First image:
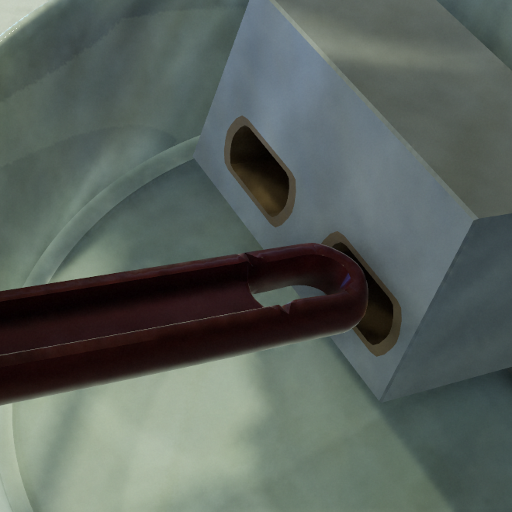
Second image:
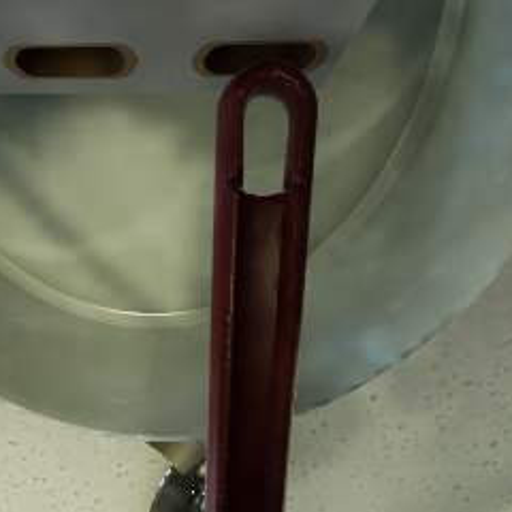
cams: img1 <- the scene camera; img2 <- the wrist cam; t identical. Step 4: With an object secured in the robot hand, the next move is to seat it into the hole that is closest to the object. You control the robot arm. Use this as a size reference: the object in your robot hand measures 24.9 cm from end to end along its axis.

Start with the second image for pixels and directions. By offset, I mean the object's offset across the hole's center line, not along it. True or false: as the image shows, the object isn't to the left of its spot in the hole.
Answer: True

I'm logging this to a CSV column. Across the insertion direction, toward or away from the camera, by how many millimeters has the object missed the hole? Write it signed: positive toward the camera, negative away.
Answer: 4.4
